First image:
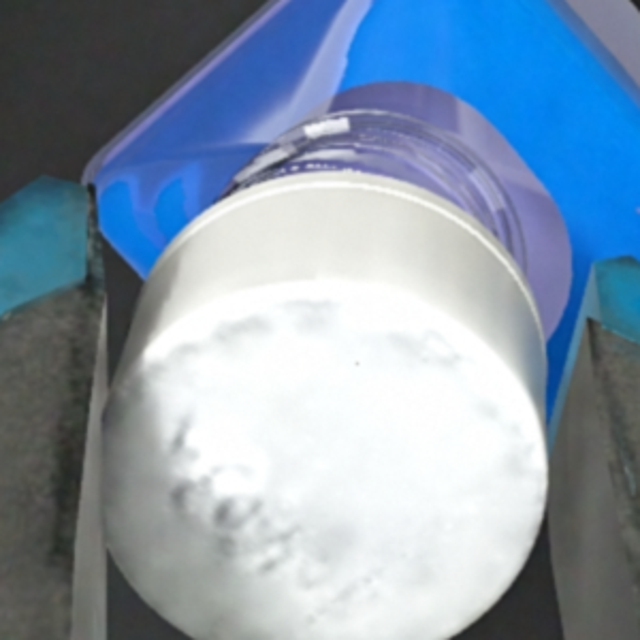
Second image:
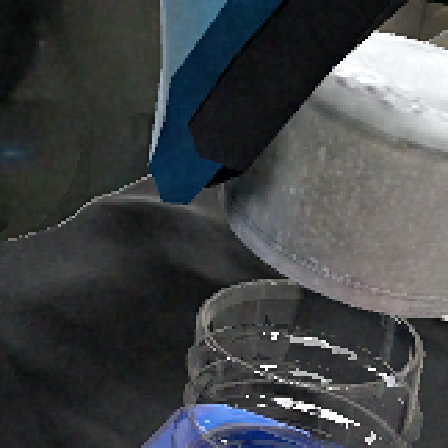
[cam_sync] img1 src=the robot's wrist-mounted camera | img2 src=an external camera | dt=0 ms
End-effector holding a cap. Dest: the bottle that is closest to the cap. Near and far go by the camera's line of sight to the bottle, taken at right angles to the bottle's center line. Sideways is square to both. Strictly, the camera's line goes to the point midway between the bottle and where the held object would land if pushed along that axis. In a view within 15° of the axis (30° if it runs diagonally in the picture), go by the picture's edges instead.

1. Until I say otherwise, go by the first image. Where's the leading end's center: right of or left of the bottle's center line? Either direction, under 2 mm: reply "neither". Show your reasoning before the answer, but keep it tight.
Leading end at (339, 361), bottle at (330, 310)
Gap along the axis ≈ 16.8 mm
Pushed straight on, it lands at (368, 314)
Its miss has a component of 38.1 px right
Scale that way ≈ 9.12 px/mm
Offset = 38.1 / 9.12 = 4.2 mm
=> Right

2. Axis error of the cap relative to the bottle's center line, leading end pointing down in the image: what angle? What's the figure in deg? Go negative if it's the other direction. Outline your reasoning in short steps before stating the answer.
Leading end at (339, 361)
20 mm back along its center line: (322, 471)
If it were straight, that would be at (295, 432)
The difference has a component of 40.6 px down in the image
At about 10.98 px/mm, that's 40.6 / 10.98 = 3.7 mm
Its rear end leans asin(3.7 / 20) = 11° that way, so its leading end points up in the image
=> -11

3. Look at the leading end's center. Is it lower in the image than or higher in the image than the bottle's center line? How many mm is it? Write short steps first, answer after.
Leading end at (339, 361), bottle at (330, 310)
Gap along the axis ≈ 16.8 mm
Pushed straight on, it lands at (368, 314)
Its miss has a component of 3.8 px down in the image
Scale that way ≈ 8.88 px/mm
Offset = 3.8 / 8.88 = 0.4 mm
=> Lower, 0.4 mm

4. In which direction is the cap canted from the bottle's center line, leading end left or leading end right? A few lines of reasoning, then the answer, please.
Leading end at (339, 361)
20 mm back along its center line: (322, 471)
If it were straight, that would be at (295, 432)
The difference has a component of 24.4 px right
At about 11.44 px/mm, that's 24.4 / 11.44 = 2.1 mm
Its rear end leans asin(2.1 / 20) = 6° that way, so its leading end points left
=> Left
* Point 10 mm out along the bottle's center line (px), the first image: (311, 336)
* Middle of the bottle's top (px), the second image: (308, 326)
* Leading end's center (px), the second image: (353, 228)
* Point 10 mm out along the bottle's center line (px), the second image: (318, 270)
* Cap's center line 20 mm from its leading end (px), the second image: (408, 109)
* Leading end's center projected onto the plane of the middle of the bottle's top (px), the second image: (333, 325)

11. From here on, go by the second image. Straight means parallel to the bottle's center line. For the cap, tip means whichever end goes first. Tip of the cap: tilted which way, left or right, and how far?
11° to the left

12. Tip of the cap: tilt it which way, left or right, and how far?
11° to the right
